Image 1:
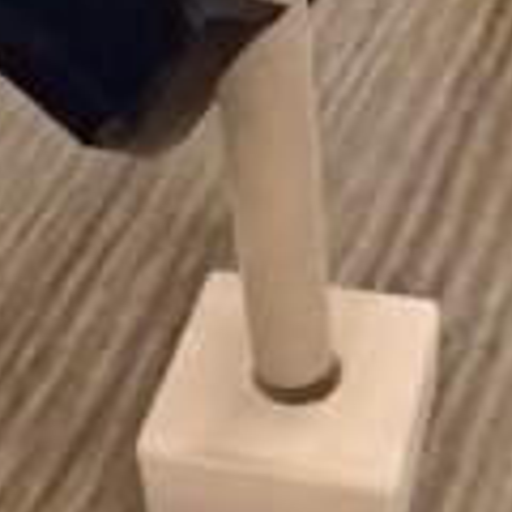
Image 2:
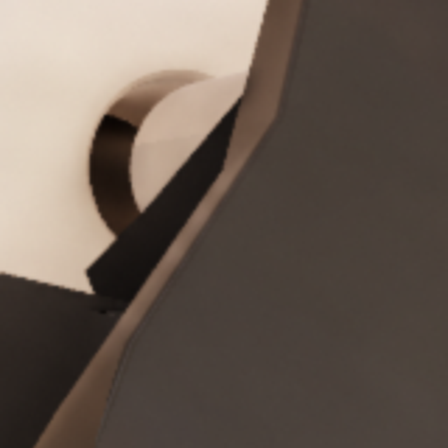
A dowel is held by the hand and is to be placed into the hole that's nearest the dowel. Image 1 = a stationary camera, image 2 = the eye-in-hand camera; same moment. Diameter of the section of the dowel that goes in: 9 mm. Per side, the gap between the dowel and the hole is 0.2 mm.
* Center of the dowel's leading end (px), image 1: (293, 360)
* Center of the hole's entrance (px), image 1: (297, 370)
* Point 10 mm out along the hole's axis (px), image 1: (295, 302)
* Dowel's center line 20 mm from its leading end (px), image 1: (279, 205)
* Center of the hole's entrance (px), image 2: (185, 170)
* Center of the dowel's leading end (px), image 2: (215, 171)
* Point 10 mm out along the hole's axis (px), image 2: (259, 147)
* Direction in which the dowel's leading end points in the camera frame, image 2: [-0.33, -0.02, 0.94]
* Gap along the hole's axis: 2 mm
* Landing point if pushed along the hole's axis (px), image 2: (200, 175)
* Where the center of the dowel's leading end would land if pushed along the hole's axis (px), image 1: (293, 374)
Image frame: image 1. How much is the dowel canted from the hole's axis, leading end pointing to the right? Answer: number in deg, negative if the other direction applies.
2
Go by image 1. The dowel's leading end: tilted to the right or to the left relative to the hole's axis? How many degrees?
2 degrees right
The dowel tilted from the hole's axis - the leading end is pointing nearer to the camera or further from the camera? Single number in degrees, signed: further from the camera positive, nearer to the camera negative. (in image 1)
-3
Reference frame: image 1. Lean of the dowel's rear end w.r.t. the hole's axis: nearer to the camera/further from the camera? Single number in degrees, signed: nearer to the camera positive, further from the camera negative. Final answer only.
-3
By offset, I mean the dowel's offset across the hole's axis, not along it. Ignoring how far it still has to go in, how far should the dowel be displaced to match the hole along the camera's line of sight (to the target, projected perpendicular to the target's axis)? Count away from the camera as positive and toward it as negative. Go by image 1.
+1 mm
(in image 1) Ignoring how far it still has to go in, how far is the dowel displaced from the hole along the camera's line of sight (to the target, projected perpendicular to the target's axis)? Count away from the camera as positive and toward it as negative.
-1 mm
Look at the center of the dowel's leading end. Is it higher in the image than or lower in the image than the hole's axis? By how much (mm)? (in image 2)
0 mm
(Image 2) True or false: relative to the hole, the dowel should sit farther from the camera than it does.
False
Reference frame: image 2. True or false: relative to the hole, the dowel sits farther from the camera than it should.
True
